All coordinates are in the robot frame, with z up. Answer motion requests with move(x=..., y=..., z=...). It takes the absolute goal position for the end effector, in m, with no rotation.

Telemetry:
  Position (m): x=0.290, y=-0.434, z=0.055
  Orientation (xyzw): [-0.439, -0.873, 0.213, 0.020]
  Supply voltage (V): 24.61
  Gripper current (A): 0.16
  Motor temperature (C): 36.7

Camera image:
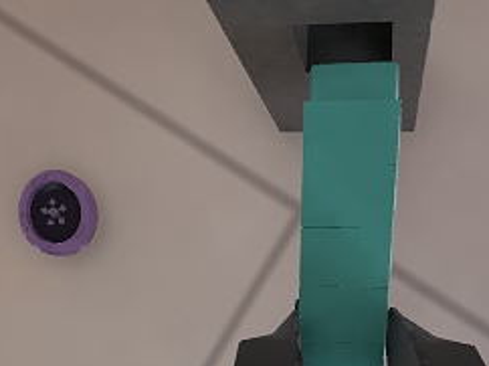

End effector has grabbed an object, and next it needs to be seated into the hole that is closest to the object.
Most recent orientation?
[-0.439, -0.873, 0.213, 0.020]
